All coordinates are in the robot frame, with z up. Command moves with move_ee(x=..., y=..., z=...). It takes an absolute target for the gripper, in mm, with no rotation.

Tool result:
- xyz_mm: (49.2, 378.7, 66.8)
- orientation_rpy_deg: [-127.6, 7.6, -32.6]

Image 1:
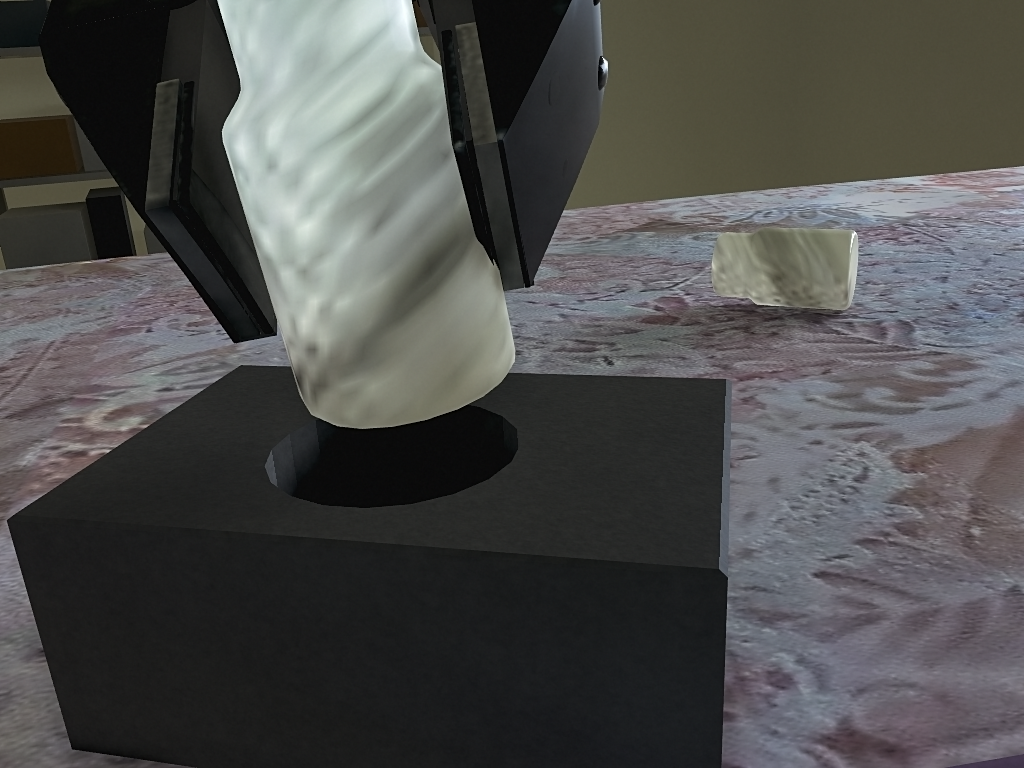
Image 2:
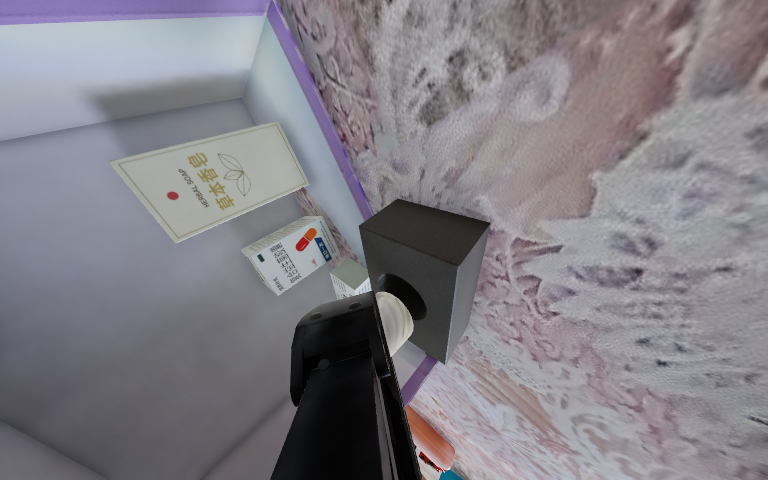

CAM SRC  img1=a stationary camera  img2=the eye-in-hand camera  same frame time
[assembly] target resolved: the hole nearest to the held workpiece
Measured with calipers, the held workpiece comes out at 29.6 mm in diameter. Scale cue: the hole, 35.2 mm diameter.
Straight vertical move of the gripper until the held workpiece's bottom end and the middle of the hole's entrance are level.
move_ee(x=49.2, y=378.7, z=58.2)

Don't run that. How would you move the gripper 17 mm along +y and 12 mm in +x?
move_ee(x=61.2, y=395.7, z=66.8)
